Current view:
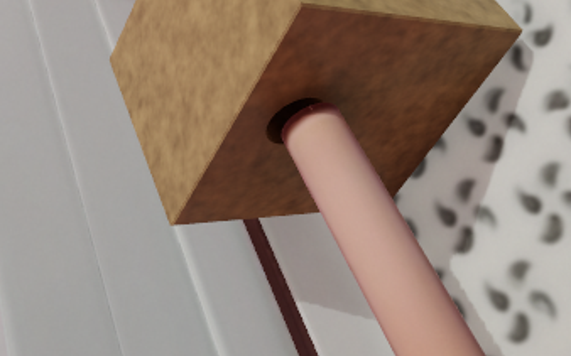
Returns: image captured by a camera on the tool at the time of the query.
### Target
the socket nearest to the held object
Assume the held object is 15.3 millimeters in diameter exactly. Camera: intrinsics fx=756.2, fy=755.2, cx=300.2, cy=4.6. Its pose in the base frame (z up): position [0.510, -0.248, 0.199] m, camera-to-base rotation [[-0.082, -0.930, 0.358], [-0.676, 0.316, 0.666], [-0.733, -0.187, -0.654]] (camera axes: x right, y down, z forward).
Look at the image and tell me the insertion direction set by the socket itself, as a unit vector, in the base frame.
[0.86, 0.51, 0.00]
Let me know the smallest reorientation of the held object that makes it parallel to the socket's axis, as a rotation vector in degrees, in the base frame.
[-1, 1, 2]
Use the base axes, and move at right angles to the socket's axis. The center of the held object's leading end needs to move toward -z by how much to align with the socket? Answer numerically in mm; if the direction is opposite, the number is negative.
-1.5
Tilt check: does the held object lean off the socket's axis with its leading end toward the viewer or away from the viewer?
Toward
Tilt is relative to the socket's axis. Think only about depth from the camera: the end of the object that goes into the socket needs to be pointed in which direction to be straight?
Away from the camera
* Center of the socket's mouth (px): [296, 121]
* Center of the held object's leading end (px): [310, 123]
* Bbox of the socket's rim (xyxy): [266, 97, 326, 144]
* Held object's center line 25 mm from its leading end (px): [358, 209]
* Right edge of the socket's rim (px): [326, 104]
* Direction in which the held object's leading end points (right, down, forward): [-0.42, -0.67, 0.62]
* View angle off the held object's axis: 60 deg
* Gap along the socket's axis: 2.6 mm
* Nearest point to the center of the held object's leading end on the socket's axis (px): [301, 129]
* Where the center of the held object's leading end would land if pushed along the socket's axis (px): [305, 116]
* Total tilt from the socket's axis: 3 deg
